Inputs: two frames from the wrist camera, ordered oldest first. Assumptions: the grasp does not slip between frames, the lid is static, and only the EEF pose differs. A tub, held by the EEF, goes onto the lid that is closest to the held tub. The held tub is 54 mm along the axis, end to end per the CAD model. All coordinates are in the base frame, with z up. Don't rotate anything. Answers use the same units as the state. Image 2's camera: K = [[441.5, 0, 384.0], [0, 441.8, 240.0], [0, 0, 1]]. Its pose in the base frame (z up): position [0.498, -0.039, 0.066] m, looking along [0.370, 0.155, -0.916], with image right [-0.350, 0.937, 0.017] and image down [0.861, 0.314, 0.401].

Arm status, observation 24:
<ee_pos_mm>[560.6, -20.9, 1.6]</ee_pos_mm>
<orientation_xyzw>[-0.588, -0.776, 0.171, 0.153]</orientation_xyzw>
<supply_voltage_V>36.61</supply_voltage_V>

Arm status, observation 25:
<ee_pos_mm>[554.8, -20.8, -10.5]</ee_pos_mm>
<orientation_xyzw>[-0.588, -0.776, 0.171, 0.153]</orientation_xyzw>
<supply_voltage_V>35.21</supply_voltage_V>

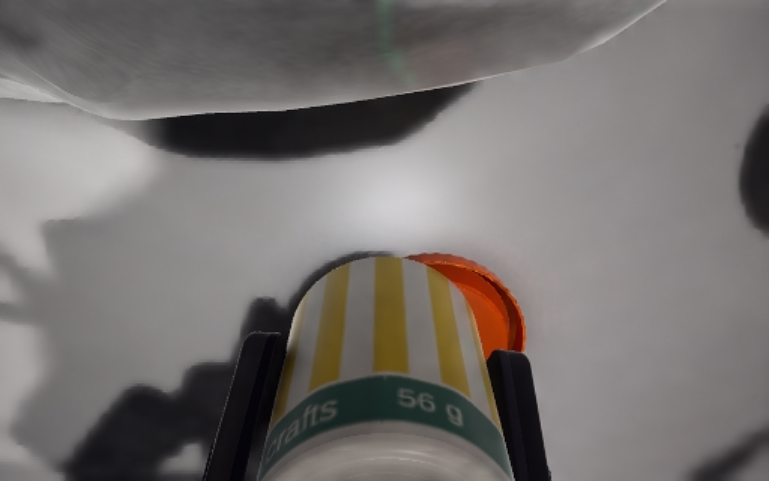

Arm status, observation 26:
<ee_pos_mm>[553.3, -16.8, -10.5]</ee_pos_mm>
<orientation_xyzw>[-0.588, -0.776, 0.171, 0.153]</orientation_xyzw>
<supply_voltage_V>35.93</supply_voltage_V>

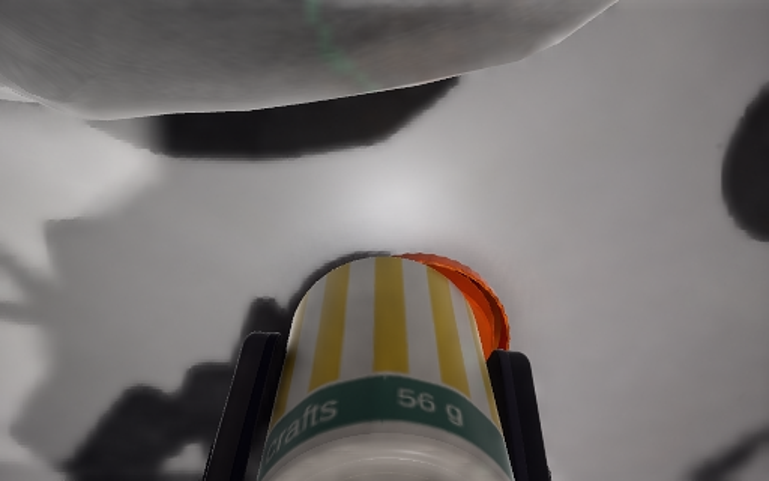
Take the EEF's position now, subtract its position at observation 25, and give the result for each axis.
[-1.5, 4.0, 0.0]

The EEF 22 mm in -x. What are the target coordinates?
[531.3, -16.8, -10.5]
